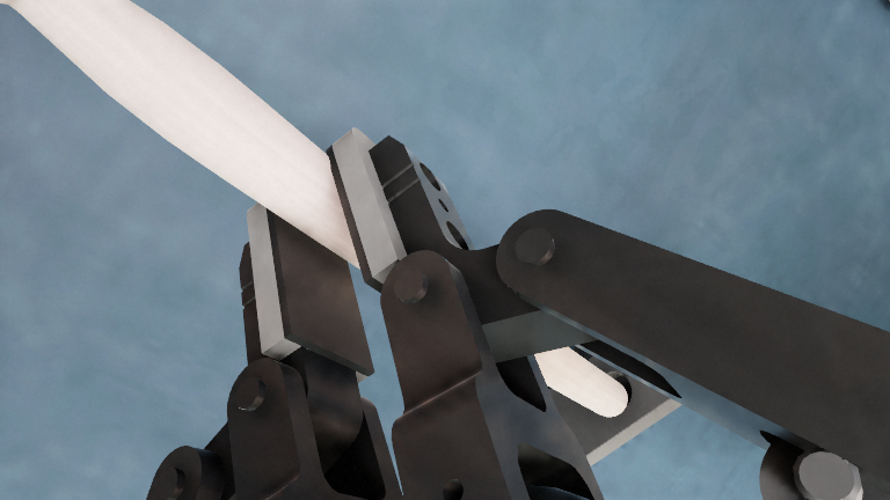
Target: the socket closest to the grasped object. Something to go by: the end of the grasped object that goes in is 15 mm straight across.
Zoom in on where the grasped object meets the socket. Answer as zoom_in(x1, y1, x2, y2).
zoom_in(550, 320, 690, 460)
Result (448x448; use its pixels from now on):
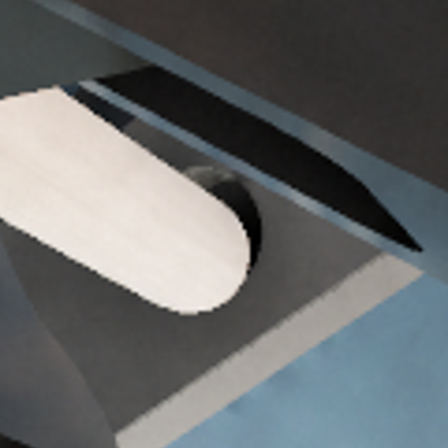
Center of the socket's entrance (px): (201, 231)
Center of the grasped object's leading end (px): (196, 257)
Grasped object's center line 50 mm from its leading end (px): (36, 143)
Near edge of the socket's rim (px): (261, 243)
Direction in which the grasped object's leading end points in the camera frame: [0.54, 0.42, 0.73]
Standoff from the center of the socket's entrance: 2.5 mm
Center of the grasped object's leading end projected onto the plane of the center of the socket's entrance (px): (205, 259)
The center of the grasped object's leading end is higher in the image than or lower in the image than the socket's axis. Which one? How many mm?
Lower, 3.2 mm
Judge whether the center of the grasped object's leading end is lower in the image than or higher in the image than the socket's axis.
Lower
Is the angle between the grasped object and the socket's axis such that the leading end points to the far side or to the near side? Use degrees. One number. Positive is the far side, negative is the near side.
+4.8
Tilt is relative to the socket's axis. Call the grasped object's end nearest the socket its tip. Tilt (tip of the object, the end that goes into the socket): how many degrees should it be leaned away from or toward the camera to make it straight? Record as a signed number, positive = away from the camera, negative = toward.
-4.8°
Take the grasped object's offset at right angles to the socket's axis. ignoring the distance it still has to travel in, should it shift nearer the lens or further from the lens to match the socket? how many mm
further from the lens, 1.2 mm
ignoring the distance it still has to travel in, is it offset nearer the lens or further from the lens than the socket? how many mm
nearer the lens, 1.2 mm
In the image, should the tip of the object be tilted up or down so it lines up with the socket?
up
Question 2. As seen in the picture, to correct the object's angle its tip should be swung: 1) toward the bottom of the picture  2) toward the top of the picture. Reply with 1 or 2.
2
